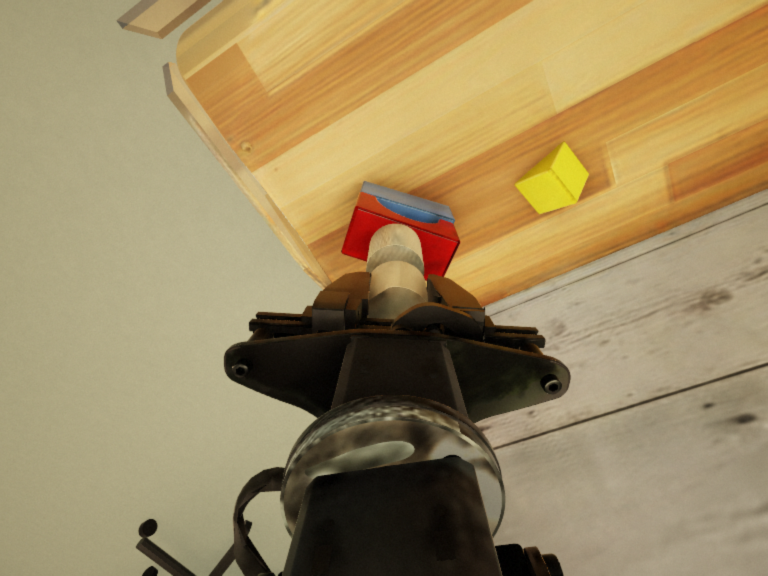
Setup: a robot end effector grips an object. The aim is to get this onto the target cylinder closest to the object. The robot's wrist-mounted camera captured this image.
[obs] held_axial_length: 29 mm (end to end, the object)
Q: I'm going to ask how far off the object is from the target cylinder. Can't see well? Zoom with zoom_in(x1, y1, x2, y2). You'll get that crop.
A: zoom_in(310, 190, 470, 350)
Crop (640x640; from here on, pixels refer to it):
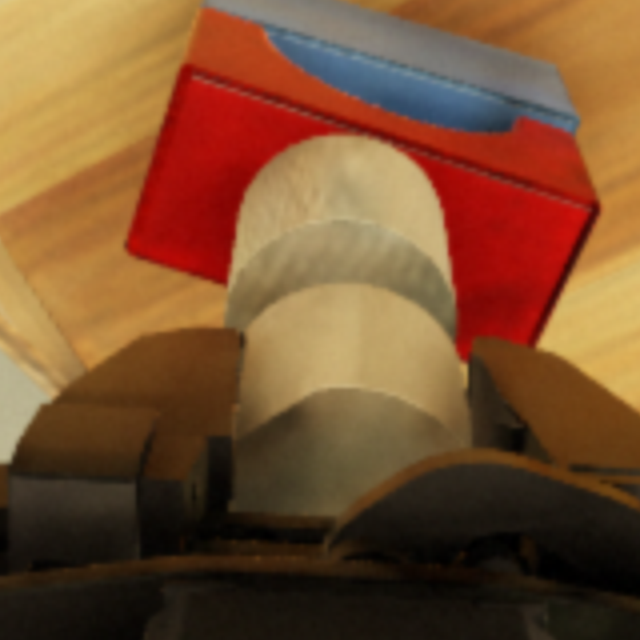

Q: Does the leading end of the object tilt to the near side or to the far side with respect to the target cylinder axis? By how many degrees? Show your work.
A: If it were straight, the object would be seen about 29° from end-on
It's seen about 24° from end-on
Its rear end leans 29 - 24 = 5° to the near side, so its leading end points to the far side
Answer: 5 deg to the far side

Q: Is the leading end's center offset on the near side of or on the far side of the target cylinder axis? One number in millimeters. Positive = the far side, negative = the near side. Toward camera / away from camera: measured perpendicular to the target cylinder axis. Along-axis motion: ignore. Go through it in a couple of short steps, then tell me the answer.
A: Leading end at (344, 394), target cylinder at (340, 328)
Gap along the axis ≈ 7.3 mm
Pushed straight on, it lands at (344, 365)
Its miss has a component of 36.5 px to the far side
Scale that way ≈ 7.32 px/mm
Offset = 36.5 / 7.32 = 5.0 mm
Answer: 5.0
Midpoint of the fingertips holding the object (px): (343, 416)
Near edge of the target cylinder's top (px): (340, 218)
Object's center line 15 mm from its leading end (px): (344, 451)
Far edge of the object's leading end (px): (344, 499)
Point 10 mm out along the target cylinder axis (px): (340, 367)
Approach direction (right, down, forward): [0.03, -0.49, 0.87]
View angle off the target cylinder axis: 27 deg
